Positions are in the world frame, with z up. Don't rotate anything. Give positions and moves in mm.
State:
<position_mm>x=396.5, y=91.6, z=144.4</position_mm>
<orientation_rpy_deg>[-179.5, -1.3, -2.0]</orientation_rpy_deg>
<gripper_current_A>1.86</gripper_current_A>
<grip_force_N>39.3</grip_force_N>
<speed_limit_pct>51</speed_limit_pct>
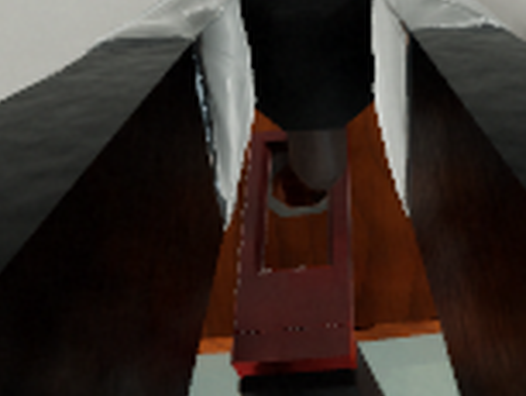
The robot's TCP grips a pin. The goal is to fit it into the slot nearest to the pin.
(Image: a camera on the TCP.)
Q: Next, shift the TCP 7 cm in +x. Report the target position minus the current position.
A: x=70.0, y=0.0, z=0.0
